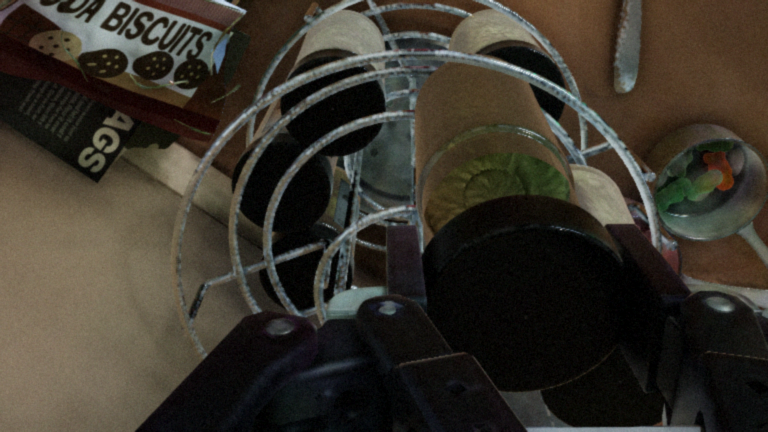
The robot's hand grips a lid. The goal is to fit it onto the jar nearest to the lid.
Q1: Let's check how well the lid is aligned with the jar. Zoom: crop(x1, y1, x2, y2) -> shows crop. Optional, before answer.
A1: crop(360, 82, 710, 432)
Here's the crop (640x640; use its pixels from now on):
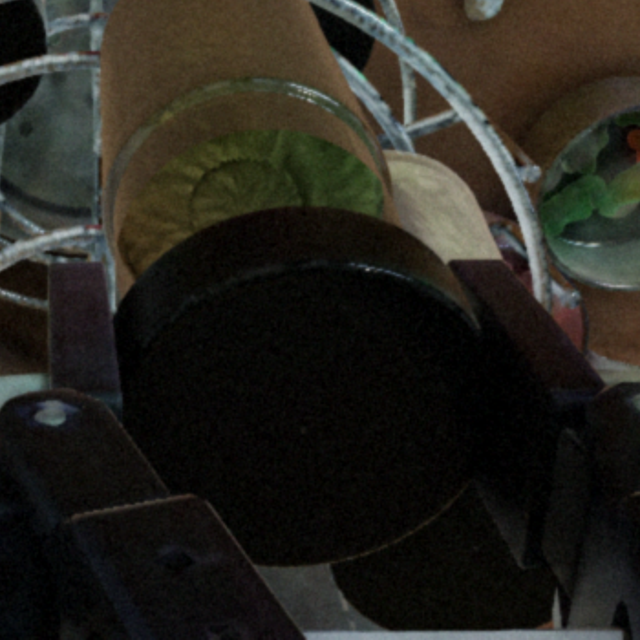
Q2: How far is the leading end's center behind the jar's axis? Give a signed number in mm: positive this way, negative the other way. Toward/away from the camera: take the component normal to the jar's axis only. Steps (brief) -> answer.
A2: Leading end at (285, 364), jar at (249, 221)
Gap along the axis ≈ 39.1 mm
Pushed straight on, it lands at (249, 223)
Its miss has a component of 2.4 px away from the viewer
Scale that way ≈ 6.01 px/mm
Offset = 2.4 / 6.01 = 0.4 mm
Answer: +0.4
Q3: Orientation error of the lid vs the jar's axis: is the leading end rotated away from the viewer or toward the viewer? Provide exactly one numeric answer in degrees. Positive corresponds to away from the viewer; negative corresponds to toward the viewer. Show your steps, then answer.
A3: If it were straight, the lid would be seen about 33° from end-on
It's seen about 38° from end-on
Its tail end leans 38 - 33 = 5° away from the viewer, so its leading end points toward the viewer
Answer: -5
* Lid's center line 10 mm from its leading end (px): (299, 416)
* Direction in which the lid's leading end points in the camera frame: [0.00, -0.53, 0.85]
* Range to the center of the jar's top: 19.7 cm
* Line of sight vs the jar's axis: 27°
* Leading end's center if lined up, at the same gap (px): (284, 361)
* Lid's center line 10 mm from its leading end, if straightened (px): (297, 410)
